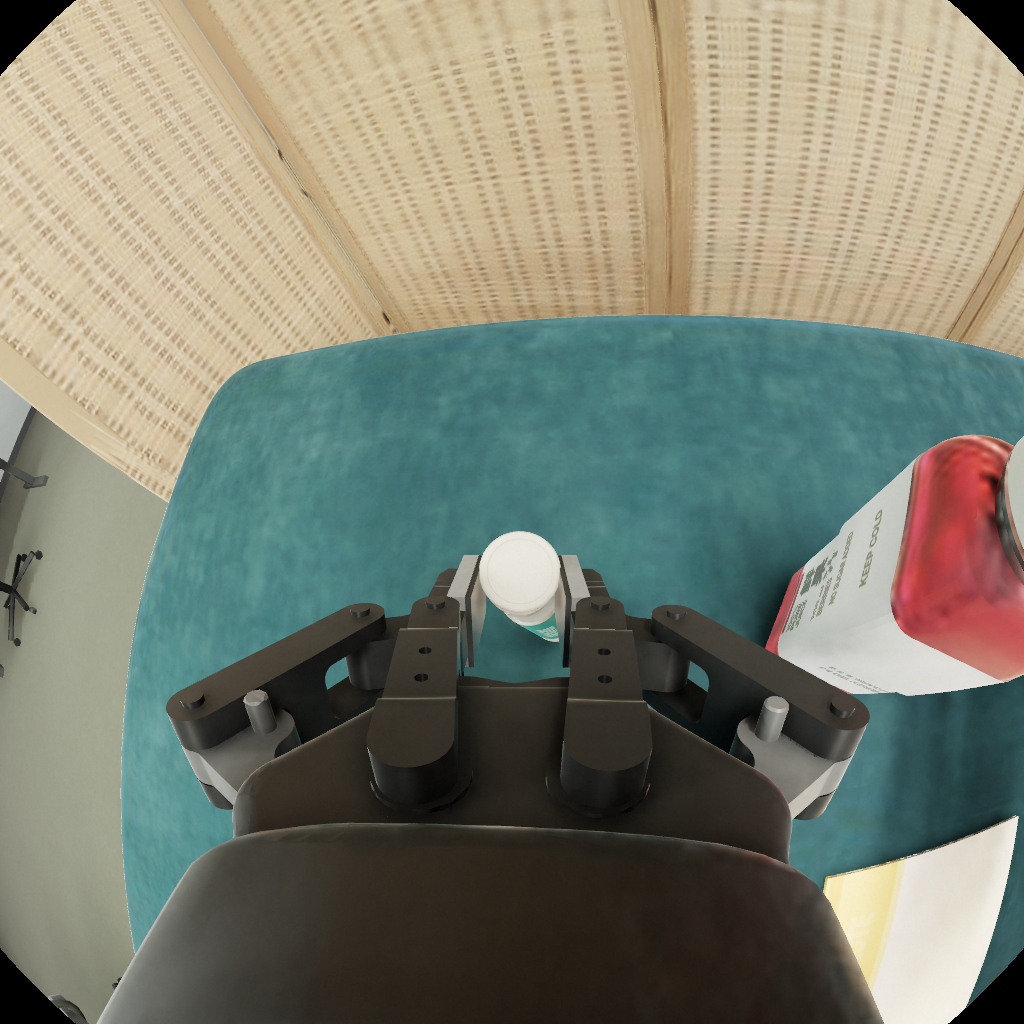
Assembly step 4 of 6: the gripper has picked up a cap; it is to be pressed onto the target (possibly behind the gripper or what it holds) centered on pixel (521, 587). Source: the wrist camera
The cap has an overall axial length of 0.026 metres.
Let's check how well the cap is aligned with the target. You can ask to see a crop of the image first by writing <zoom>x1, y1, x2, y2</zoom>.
<zoom>460, 510, 580, 630</zoom>
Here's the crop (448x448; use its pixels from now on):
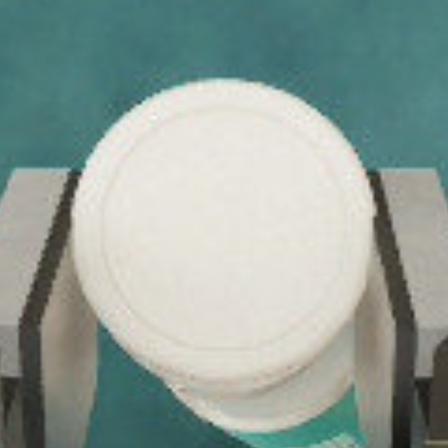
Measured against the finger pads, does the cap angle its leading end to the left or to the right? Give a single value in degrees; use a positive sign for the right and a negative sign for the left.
-1
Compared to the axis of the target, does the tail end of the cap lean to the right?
Yes
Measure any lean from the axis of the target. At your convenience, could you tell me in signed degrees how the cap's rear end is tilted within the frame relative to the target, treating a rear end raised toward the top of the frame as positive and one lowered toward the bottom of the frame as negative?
-7°
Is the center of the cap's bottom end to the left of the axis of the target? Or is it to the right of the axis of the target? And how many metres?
0.000 m
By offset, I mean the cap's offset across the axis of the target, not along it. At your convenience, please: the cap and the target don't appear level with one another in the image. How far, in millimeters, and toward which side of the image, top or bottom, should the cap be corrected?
Toward the bottom, 2 mm
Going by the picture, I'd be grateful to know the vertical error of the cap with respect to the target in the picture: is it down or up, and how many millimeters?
Up, 2 mm
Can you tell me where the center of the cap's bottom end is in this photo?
(223, 263)
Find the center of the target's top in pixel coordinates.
(230, 290)
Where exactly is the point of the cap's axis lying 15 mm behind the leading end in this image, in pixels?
(223, 244)
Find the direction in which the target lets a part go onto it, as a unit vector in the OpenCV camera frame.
[0.25, 0.36, 0.90]
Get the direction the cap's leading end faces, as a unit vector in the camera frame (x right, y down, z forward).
[0.02, 0.26, 0.97]
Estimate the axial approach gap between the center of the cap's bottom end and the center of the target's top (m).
0.004 m
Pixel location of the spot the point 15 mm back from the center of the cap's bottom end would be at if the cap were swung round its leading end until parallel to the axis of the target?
(183, 225)
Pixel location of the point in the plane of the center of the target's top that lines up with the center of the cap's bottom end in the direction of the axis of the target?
(232, 272)
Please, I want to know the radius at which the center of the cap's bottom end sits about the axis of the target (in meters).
0.002 m
